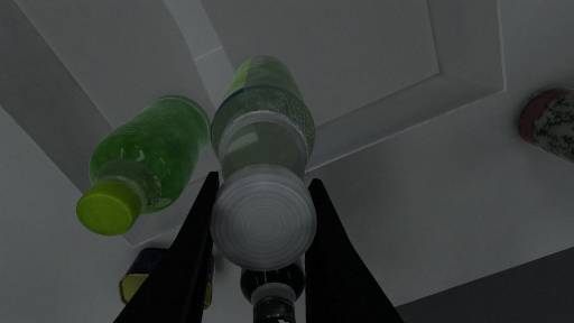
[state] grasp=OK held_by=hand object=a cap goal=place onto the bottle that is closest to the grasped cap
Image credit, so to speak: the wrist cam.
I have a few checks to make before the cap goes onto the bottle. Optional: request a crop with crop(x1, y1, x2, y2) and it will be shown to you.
crop(140, 83, 380, 323)
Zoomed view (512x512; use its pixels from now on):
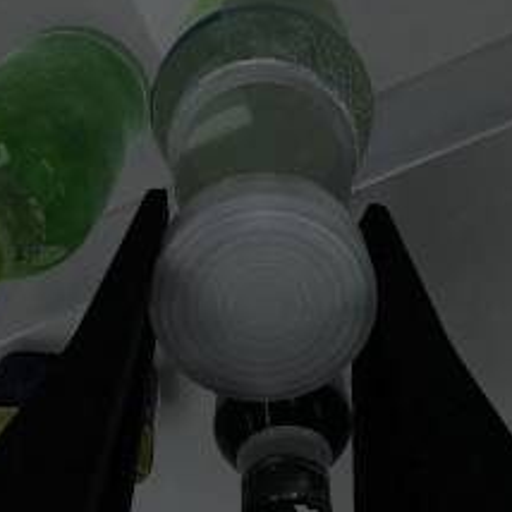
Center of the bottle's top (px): (264, 186)
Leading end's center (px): (264, 272)
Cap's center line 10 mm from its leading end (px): (264, 298)
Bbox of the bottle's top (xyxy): [173, 102, 353, 260]
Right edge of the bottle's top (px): (353, 186)
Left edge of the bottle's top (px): (173, 186)
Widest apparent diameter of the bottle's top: 180 px
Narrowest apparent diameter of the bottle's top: 158 px
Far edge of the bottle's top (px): (264, 261)
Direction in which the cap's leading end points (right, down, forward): [-0.09, -0.29, 0.95]
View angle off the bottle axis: 28 degrees
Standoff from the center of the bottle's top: 8.1 mm
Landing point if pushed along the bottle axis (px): (264, 249)
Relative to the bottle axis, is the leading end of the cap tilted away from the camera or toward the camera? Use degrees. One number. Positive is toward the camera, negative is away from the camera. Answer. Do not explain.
-9
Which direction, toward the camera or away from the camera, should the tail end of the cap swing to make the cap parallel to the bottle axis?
Away
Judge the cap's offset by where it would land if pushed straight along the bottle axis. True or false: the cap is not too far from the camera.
False
